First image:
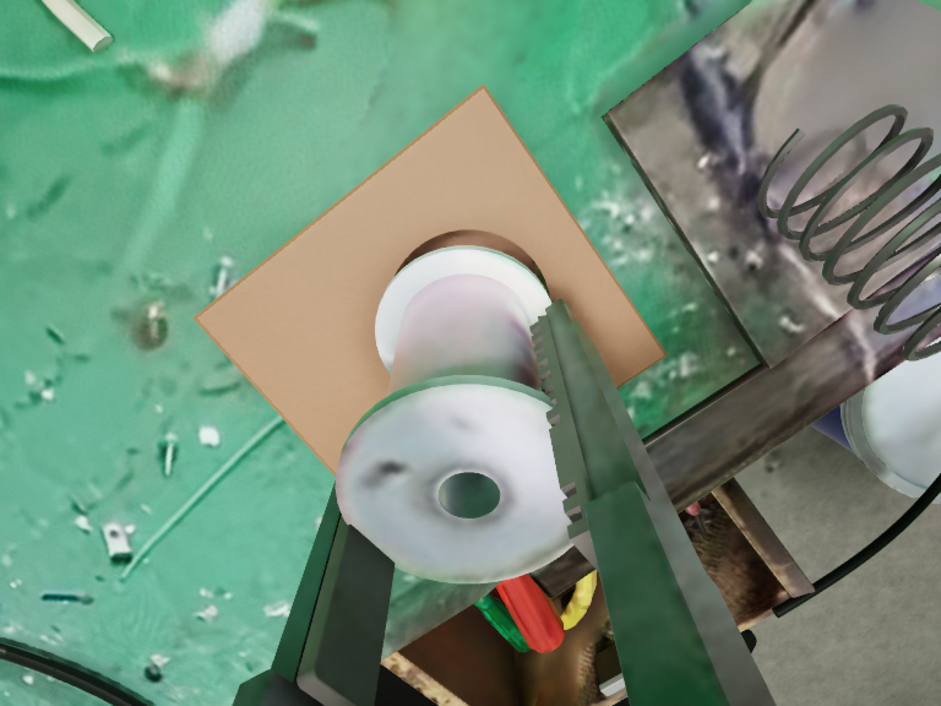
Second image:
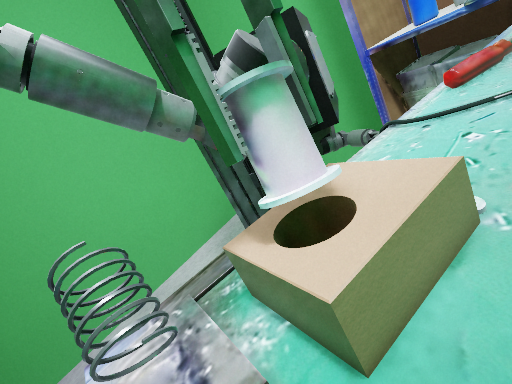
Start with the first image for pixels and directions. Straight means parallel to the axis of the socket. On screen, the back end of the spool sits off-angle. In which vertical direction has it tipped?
Down
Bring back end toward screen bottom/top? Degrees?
Toward screen top, 13°
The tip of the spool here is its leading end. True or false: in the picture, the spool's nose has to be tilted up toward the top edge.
False
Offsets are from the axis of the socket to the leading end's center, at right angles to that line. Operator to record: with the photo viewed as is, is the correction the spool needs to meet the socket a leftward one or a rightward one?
Rightward
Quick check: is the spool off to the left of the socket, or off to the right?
It's off to the left.
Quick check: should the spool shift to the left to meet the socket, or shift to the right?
It should shift to the right.
